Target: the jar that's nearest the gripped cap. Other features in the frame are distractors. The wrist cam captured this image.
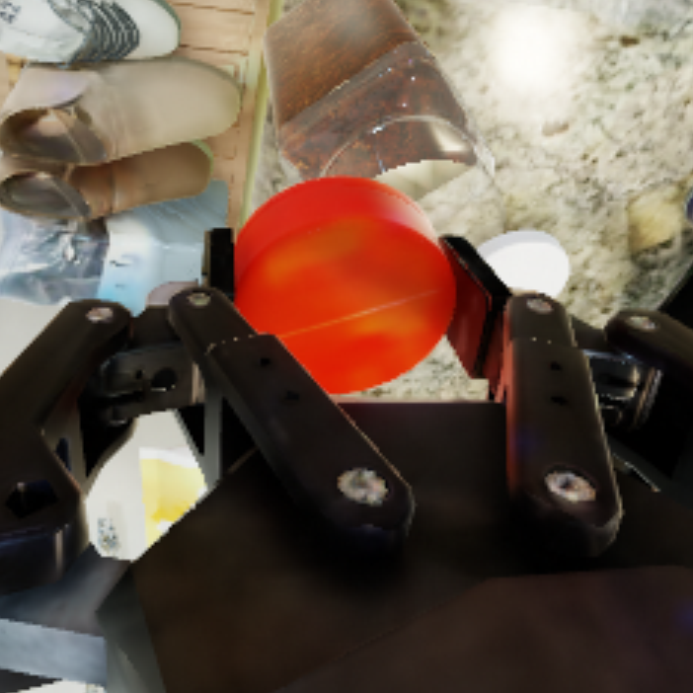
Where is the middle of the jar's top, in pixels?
(416, 235)

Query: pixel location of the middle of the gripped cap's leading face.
(332, 266)

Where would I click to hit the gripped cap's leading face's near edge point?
(300, 179)

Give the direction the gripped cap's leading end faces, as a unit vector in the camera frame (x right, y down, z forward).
[-0.05, -0.54, 0.84]

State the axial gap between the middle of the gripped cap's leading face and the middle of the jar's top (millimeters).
8.8

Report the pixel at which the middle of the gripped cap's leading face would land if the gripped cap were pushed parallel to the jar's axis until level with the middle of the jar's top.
(328, 245)

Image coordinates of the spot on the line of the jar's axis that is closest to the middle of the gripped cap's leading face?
(425, 255)

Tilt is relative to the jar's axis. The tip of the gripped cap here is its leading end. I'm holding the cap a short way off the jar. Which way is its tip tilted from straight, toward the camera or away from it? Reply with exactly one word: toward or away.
away

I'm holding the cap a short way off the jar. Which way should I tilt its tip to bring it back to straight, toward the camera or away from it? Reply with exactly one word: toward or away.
toward

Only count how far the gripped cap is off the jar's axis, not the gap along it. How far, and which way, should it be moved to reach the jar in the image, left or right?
24.5 mm right
